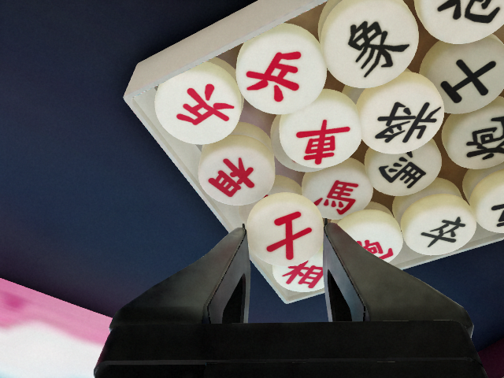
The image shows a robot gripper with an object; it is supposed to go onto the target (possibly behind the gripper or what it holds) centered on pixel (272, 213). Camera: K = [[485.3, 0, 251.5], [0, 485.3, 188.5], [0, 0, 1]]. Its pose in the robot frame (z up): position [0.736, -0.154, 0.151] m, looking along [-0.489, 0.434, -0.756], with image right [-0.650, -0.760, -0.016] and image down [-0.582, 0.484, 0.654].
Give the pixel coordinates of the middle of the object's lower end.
(284, 222)
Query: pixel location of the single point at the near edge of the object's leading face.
(283, 190)
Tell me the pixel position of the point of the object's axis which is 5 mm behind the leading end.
(285, 230)
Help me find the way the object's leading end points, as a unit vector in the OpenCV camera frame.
[0.03, -0.48, 0.88]
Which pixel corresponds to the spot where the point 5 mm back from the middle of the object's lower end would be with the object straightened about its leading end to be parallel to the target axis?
(285, 233)
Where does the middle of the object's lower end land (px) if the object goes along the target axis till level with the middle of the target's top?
(283, 195)
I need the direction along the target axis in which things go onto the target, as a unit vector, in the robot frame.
[0.00, 0.00, -1.00]
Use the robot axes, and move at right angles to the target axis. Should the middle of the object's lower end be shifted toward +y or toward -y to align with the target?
+y
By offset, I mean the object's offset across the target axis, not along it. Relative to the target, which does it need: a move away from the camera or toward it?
away
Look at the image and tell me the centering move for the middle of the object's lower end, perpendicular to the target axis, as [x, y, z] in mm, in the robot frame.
[-4.9, 9.1, 0.0]
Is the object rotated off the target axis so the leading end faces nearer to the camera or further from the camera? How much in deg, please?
further, 12°
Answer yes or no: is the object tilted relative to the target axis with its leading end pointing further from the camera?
yes
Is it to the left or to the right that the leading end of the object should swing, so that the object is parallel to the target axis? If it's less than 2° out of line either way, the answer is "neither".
neither
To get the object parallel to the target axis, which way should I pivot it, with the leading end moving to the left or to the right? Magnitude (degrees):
0°
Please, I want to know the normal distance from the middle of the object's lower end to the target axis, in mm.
10 mm
